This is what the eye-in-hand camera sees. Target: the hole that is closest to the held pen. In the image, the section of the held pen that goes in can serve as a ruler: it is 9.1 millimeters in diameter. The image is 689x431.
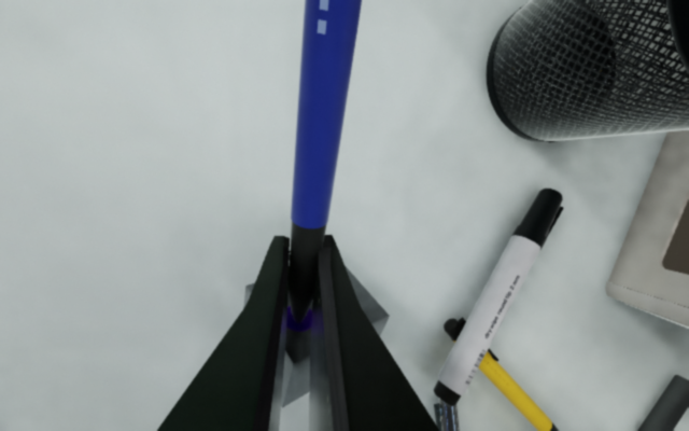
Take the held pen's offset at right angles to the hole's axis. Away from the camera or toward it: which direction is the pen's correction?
Away from the camera.
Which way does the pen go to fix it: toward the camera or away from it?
Away from the camera, 1.6 mm.
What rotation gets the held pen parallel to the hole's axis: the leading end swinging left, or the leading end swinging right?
left
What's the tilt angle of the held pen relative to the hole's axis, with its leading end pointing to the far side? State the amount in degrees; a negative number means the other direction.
0
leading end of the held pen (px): (298,320)
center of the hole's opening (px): (298,317)
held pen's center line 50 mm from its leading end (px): (312,195)
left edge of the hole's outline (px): (283,314)
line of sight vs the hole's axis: 38°
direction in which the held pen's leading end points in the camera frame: [-0.15, 0.82, 0.55]
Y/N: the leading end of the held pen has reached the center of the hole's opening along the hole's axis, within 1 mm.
yes
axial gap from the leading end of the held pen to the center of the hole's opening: 0.7 mm
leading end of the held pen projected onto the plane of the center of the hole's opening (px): (298,321)
